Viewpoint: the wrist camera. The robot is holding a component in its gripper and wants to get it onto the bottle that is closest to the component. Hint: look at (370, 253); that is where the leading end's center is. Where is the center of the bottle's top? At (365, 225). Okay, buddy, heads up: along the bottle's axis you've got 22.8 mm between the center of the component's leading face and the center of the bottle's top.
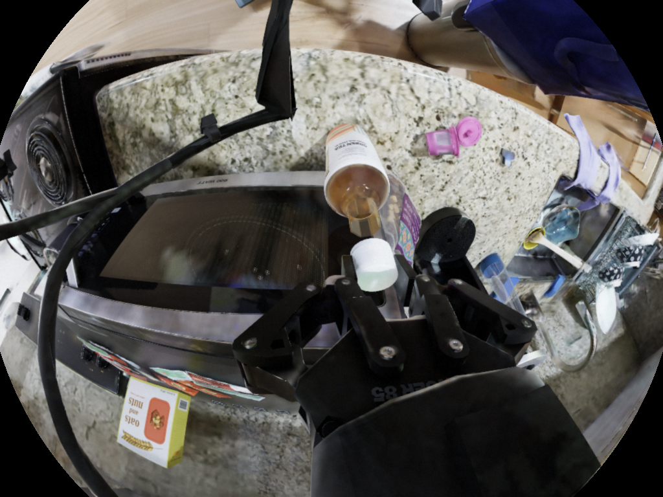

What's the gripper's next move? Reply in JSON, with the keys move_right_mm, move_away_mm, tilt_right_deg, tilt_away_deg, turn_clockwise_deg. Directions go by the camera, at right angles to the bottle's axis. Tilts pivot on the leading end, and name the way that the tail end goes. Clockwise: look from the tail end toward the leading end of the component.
{"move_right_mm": 0.1, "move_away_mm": -8.4, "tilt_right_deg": 1, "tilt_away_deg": -3, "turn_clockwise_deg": 0}
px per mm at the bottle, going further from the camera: 1.0
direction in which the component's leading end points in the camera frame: [-0.01, -0.73, 0.69]
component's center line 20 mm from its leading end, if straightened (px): (374, 273)
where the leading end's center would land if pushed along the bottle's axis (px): (366, 233)
